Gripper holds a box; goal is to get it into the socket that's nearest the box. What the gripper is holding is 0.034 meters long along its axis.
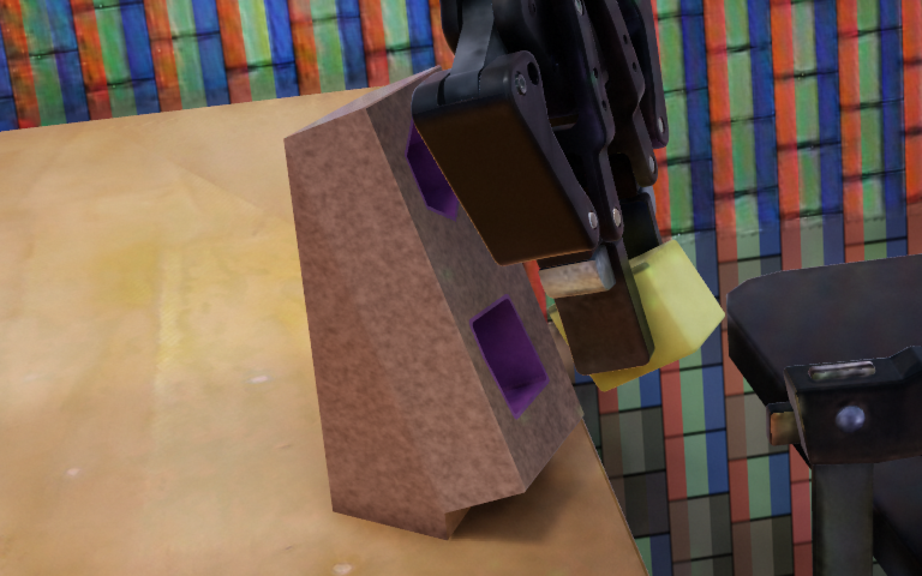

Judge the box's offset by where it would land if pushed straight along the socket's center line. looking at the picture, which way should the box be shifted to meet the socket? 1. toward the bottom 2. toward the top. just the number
2
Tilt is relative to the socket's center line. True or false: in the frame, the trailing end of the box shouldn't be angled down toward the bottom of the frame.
False
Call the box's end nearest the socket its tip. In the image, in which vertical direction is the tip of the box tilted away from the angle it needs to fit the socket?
Down
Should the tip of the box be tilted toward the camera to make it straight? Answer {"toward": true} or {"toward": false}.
{"toward": true}
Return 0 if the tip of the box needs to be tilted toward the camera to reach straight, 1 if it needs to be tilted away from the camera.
0
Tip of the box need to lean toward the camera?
Yes
